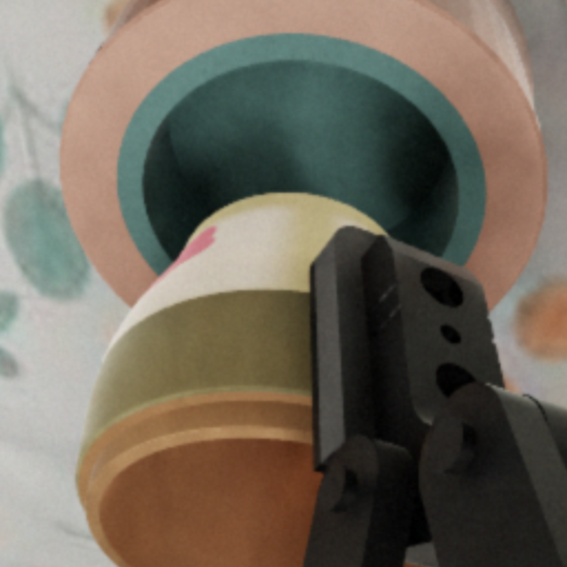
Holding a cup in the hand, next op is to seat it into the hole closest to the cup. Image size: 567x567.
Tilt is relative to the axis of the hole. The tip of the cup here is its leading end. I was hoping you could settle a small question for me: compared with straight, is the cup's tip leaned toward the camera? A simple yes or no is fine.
Yes

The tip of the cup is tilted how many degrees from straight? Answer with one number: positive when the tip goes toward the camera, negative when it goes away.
+2.1°

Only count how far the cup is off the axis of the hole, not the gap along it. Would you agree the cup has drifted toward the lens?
No

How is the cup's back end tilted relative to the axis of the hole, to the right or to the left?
Right

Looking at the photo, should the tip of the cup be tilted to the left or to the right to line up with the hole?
To the right.
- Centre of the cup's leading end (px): (292,278)
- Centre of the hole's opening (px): (298,203)
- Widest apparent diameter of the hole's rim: 317 px
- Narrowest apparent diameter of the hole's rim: 259 px
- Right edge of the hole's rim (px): (455,224)
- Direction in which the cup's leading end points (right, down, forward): [0.09, -0.48, 0.88]
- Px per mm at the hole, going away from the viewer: 4.5
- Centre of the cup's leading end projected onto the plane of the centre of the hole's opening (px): (296,248)
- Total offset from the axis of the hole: 10.5 mm
